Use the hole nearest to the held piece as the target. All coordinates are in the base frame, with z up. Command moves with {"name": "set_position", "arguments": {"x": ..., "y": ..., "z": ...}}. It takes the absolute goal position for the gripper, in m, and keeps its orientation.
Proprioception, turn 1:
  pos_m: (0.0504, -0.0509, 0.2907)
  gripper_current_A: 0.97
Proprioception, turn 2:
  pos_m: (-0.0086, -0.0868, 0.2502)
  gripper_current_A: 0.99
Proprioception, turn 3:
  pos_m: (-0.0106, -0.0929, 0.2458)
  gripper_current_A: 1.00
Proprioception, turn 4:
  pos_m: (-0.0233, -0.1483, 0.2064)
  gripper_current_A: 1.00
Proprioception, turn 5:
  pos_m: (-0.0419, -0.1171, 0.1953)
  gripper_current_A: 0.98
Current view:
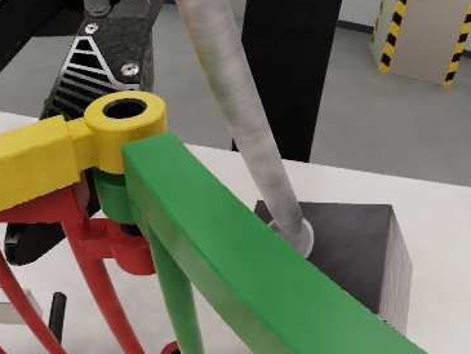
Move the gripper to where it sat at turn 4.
{"name": "set_position", "arguments": {"x": -0.0233, "y": -0.1483, "z": 0.2064}}
